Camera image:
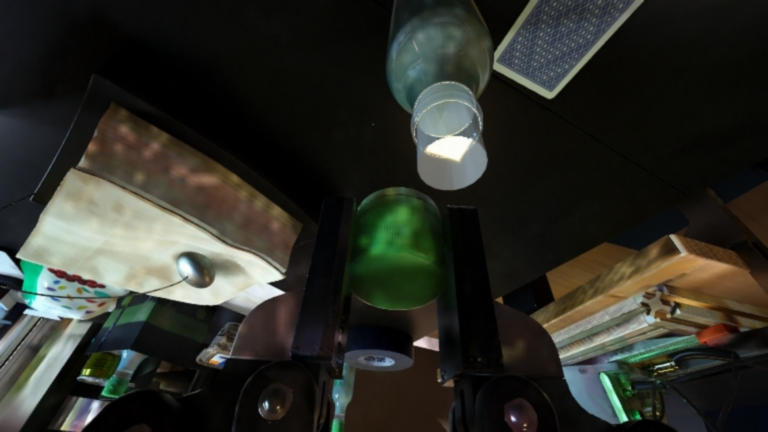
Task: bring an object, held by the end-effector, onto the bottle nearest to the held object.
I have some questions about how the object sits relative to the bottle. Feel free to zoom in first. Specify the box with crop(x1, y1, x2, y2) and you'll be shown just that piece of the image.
crop(280, 130, 520, 370)
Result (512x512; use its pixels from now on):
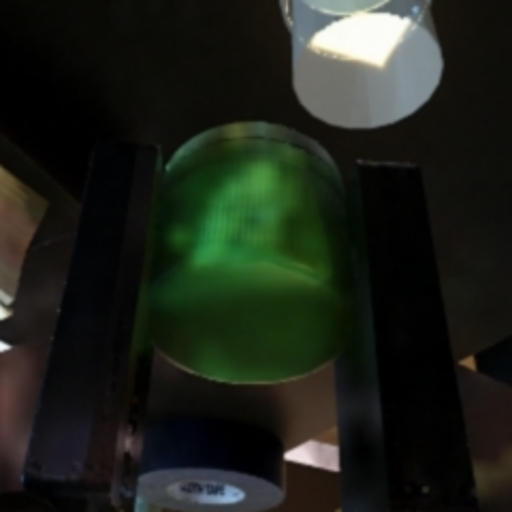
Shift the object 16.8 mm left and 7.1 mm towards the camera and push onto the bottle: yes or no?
No. That move goes the wrong way. Swing the object's rear end 7.7° away from the camera, pivoting on its leading end. Shift the object 16.8 mm right and 7.1 mm towards the camera. Then push it straight on.
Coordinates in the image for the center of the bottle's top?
(366, 76)
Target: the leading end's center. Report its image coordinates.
(251, 194)
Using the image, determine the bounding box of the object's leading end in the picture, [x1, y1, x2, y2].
[162, 120, 342, 255]
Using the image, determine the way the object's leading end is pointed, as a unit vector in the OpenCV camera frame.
[0.05, -0.66, 0.75]
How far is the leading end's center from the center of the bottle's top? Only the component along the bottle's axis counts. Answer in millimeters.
14.9 mm
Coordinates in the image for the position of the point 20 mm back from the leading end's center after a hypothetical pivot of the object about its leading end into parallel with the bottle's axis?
(247, 323)
